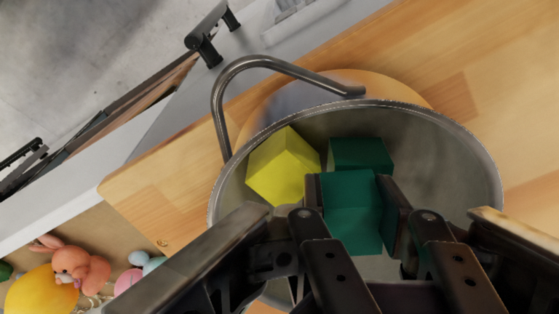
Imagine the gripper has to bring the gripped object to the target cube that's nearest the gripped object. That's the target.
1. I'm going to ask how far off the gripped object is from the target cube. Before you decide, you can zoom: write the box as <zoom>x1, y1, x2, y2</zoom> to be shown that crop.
<zoom>250, 80, 440, 270</zoom>
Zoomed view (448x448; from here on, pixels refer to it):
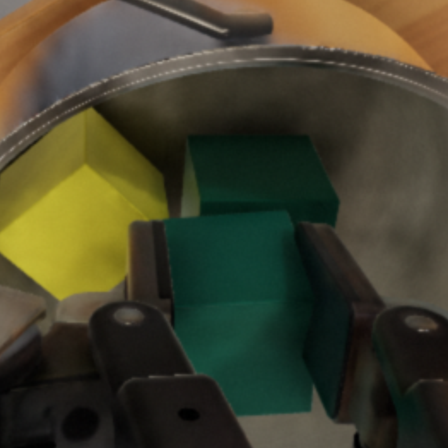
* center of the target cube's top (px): (263, 256)
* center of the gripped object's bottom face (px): (217, 269)
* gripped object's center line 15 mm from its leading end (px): (227, 314)
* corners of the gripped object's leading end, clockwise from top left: (147, 218), (287, 208), (282, 316), (153, 324)
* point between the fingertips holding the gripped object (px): (222, 258)
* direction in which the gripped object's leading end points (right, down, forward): [0.02, -0.52, 0.85]
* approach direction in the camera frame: [0.01, -0.53, 0.85]
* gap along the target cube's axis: 0.001 m
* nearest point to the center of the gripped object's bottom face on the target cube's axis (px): (263, 258)
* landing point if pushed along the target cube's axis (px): (217, 267)
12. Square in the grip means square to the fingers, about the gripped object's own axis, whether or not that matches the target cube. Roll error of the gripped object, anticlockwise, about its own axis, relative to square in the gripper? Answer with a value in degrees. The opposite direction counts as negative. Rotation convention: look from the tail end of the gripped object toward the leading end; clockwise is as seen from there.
+7
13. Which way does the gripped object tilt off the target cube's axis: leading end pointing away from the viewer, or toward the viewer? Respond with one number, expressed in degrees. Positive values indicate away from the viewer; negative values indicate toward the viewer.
+1
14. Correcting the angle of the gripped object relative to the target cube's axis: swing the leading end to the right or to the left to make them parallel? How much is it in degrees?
0 degrees
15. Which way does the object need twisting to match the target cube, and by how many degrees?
Clockwise, 5°
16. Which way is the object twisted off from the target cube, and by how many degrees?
Counterclockwise, 5°
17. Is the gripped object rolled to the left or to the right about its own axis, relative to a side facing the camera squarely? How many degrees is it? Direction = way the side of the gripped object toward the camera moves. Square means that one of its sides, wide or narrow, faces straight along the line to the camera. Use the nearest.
right, 9 degrees
